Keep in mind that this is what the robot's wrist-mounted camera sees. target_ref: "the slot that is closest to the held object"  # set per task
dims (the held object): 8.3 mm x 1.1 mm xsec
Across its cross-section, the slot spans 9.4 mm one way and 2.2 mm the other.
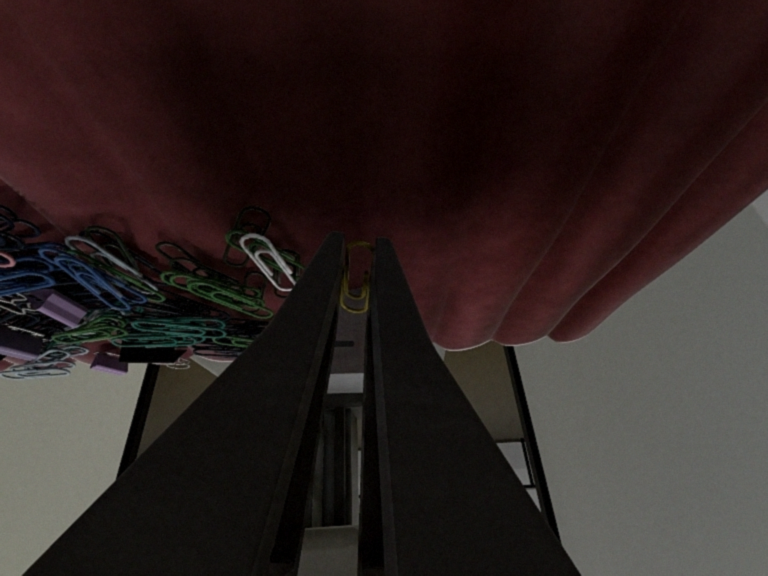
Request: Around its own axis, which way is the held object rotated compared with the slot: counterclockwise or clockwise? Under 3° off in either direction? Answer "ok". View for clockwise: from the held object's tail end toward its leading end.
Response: clockwise
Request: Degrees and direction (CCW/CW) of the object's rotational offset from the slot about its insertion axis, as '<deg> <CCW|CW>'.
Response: 16 CW
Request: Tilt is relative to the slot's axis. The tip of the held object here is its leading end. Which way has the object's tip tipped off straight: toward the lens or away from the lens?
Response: Toward the lens, by 4°.
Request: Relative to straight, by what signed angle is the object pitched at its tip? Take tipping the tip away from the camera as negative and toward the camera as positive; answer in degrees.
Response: +4°
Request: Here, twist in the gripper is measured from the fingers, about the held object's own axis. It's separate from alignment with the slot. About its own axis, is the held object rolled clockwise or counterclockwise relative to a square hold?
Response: clockwise
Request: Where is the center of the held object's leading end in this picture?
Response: (353, 311)
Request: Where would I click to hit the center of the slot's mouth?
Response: (340, 343)
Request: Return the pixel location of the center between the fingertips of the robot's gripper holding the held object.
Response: (358, 251)
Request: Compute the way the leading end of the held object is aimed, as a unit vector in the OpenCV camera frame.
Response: [-0.12, 0.57, 0.81]
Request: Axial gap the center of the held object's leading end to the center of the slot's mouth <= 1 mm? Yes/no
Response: no
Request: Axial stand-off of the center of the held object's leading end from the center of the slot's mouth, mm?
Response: 23.7 mm
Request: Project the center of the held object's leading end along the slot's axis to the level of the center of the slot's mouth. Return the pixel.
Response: (351, 343)
